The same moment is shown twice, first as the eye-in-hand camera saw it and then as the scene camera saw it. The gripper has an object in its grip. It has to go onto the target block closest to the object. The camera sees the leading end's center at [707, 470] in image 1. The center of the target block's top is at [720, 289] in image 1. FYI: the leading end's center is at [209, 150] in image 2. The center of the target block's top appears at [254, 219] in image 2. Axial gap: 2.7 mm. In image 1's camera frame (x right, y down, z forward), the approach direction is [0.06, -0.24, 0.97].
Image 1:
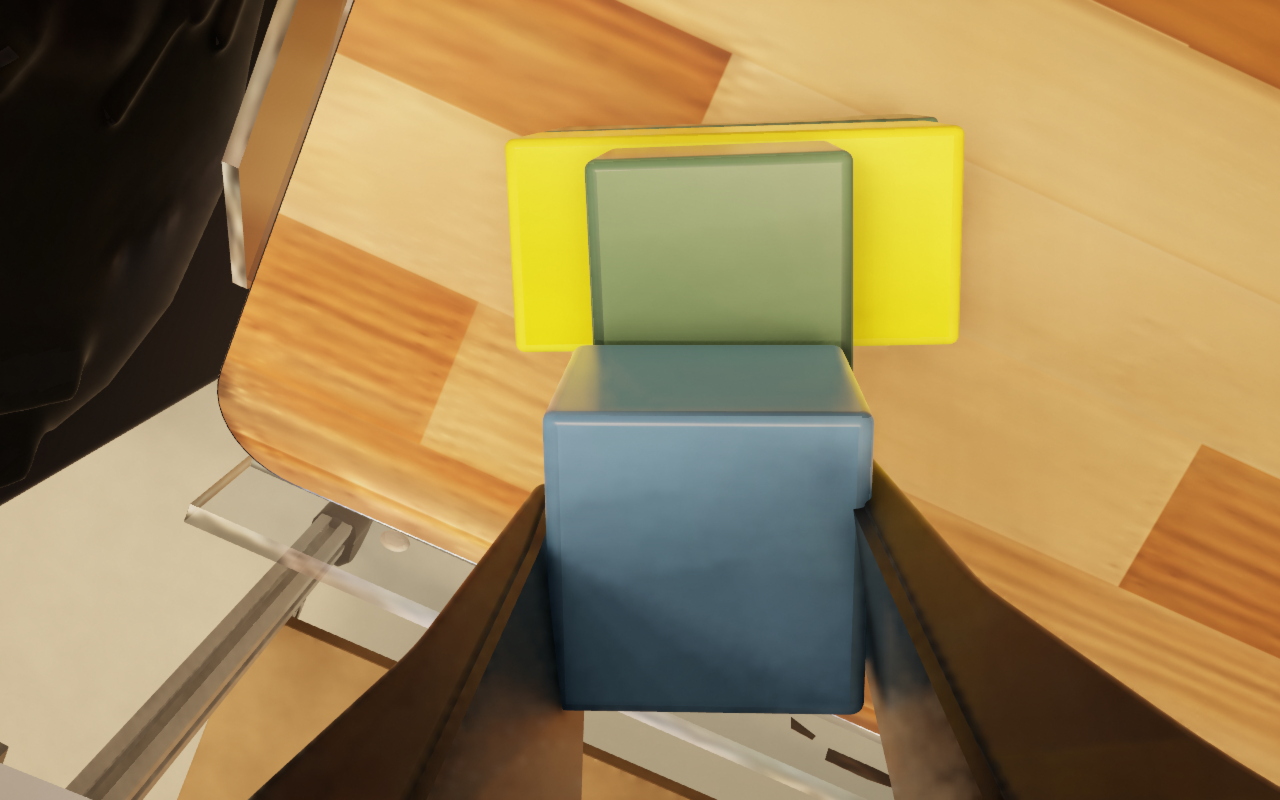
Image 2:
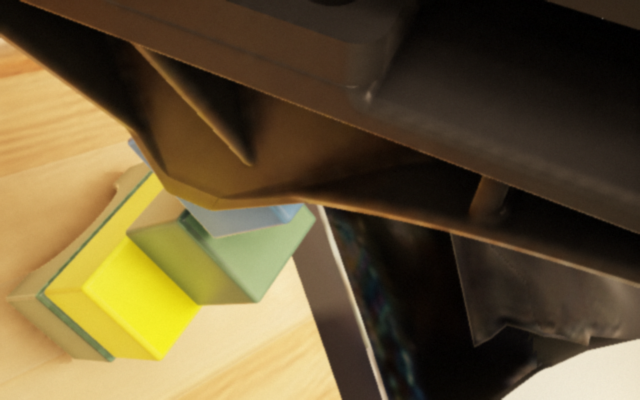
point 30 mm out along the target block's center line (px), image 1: [720, 343]
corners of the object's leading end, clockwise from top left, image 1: [574, 343], [842, 343], [835, 592], [580, 589]
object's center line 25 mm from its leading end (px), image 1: [707, 554]
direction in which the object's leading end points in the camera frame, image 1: [0.05, -0.26, 0.96]
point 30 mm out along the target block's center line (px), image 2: [335, 201]
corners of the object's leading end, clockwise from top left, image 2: [123, 143], [206, 63], [283, 157], [213, 240]
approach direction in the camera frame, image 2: [-0.64, 0.14, 0.76]
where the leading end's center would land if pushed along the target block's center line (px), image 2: [203, 153]
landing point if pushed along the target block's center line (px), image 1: [707, 463]
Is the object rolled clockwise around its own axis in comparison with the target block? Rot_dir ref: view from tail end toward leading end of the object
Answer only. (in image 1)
yes
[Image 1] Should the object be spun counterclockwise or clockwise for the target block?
Counterclockwise
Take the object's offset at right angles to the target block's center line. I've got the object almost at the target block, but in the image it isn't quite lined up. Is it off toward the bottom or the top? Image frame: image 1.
bottom
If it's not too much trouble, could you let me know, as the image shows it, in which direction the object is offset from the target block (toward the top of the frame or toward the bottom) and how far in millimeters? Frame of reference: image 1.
Toward the bottom of the frame, 20 mm
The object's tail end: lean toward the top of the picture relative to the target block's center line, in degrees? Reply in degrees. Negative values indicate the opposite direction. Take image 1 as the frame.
-1
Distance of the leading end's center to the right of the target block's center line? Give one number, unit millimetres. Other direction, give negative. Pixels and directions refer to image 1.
-1
